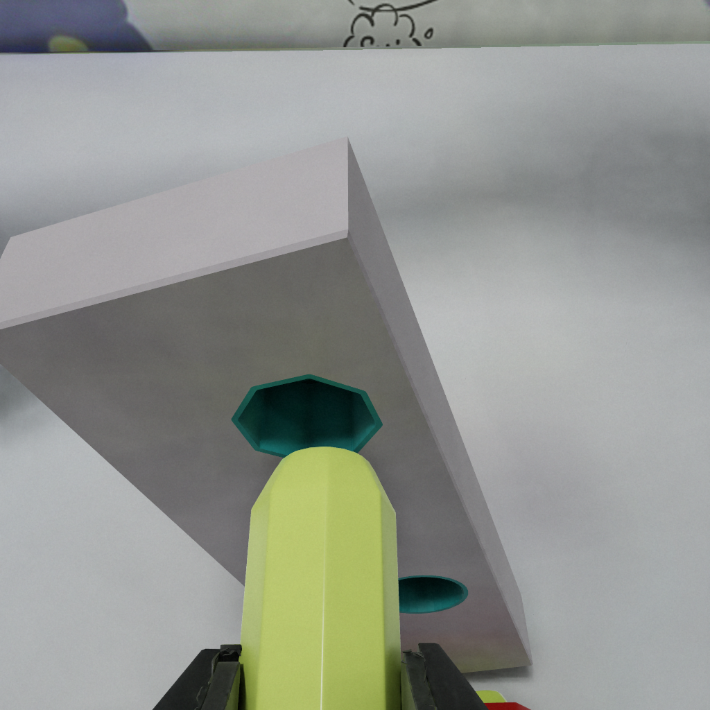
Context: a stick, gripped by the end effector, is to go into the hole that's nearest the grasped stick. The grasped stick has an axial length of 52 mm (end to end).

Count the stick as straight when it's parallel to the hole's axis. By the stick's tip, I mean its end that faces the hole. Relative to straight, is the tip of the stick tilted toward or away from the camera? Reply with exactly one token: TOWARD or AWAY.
TOWARD
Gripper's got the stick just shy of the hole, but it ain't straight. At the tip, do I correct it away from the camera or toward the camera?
Away
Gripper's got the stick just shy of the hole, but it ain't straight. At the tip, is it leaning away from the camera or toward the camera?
Toward
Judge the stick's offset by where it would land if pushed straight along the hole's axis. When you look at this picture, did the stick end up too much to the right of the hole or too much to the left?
right
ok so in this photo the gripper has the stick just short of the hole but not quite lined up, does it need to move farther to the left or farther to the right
farther to the left
